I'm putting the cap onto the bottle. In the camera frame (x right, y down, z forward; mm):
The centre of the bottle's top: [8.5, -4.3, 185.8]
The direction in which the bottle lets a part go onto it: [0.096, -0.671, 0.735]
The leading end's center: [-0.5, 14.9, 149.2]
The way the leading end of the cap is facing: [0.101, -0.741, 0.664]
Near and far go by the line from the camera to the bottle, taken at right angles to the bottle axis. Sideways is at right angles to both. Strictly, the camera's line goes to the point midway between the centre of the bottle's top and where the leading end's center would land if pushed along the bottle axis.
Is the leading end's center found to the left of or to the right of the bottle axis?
left

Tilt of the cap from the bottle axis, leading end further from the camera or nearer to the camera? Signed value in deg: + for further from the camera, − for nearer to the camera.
-6

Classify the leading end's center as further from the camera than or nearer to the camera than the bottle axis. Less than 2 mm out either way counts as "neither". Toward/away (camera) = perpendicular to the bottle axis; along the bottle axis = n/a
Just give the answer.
nearer
